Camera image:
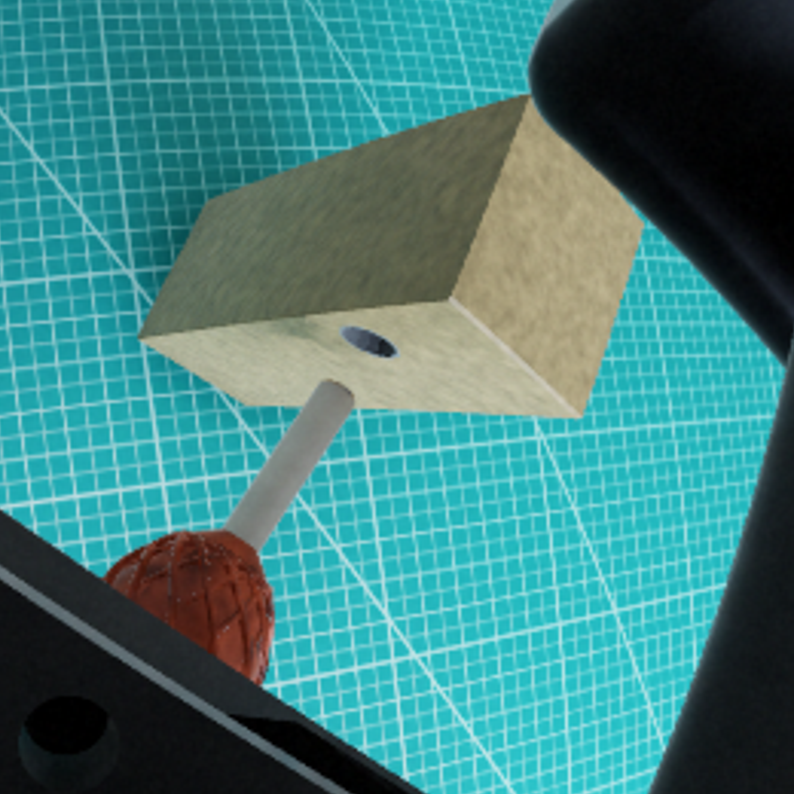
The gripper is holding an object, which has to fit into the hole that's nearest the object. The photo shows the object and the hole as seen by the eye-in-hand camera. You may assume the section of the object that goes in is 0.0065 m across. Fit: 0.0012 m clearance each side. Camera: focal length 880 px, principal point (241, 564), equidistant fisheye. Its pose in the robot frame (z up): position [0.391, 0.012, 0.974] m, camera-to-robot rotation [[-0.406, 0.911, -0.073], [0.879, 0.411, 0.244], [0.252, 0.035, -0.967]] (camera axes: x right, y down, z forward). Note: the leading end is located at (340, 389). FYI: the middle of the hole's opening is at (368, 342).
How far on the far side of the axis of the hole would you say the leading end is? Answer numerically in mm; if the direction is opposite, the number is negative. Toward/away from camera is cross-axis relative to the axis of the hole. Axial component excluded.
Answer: 3.7
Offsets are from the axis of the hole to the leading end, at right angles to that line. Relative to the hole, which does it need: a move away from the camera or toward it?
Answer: toward
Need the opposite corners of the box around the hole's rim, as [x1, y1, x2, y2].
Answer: [341, 327, 395, 357]
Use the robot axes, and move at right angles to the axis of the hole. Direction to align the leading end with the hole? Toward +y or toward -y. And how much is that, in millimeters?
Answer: 0.1 mm +y
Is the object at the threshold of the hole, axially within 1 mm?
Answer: No
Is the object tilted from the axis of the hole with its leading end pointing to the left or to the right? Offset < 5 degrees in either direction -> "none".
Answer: Right
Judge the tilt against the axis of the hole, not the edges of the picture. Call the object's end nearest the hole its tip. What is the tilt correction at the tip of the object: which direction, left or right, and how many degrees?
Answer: Left, 9°
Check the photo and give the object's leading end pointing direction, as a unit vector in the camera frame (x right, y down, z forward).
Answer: [0.55, -0.83, 0.10]
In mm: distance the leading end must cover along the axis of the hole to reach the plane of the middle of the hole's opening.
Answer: 7.7 mm
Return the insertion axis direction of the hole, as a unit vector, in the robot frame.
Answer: [-1.00, 0.00, 0.00]
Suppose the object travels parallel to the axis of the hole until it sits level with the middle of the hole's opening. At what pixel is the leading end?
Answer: (358, 347)
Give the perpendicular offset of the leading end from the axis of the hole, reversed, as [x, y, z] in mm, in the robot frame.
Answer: [0.0, 0.1, 3.9]
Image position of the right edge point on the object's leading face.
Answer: (358, 400)
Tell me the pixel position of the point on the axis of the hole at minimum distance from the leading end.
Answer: (350, 385)
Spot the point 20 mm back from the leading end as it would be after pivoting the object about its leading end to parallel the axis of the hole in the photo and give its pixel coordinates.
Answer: (289, 505)
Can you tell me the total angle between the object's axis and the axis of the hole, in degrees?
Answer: 9
